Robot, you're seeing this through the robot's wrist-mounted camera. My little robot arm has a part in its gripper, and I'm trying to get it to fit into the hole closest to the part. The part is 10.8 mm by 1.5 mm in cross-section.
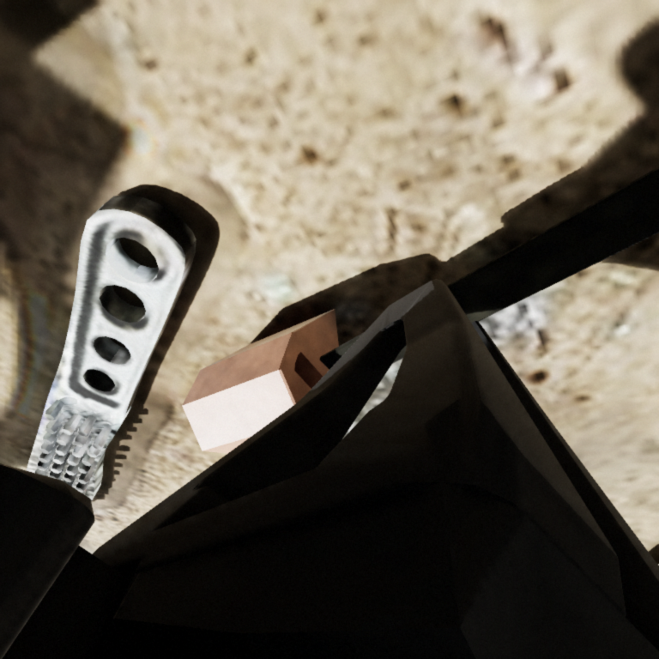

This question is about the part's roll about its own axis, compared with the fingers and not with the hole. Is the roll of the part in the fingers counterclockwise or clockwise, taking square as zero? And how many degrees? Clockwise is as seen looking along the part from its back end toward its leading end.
clockwise, 1 degree
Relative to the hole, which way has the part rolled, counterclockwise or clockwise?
clockwise
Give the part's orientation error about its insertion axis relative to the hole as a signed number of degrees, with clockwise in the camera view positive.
6°
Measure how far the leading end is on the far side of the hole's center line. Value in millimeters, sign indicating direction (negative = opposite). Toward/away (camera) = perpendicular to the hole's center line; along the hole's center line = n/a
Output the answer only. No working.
2.0
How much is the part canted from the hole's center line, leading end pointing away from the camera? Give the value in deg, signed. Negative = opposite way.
7
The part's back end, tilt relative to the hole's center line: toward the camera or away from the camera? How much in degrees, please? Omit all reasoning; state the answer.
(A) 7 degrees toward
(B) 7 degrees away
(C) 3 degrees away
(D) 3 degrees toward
A
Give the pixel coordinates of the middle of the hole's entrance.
(314, 379)
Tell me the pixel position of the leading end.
(332, 372)
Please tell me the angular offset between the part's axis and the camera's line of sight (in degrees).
52 degrees
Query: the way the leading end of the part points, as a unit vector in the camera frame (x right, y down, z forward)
[-0.70, 0.42, 0.58]
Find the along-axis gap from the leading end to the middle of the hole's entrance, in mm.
4.8 mm
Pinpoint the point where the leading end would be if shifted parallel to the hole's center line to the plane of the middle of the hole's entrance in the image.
(318, 377)
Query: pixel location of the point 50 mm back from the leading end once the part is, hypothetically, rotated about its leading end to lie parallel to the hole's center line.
(524, 306)
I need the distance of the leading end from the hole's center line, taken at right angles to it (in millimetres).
2.1 mm
